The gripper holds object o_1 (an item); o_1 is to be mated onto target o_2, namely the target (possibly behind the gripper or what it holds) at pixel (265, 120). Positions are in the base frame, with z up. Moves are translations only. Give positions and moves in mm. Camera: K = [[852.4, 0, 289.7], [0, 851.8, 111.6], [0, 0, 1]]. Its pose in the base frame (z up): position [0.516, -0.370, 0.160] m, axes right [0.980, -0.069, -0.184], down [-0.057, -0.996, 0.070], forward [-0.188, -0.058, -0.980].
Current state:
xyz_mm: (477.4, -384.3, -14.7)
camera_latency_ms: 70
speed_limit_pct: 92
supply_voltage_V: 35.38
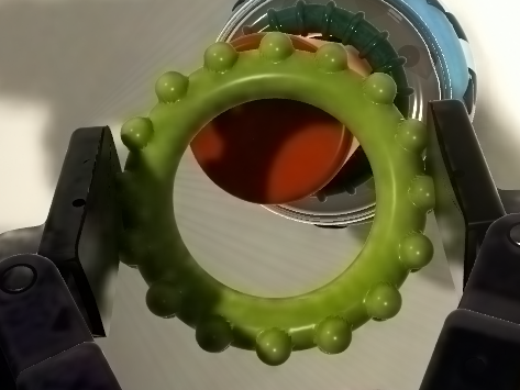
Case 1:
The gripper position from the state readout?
(477.4, -384.3, -14.7)
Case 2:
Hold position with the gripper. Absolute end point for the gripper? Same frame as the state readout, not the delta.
(477.4, -384.3, -14.7)
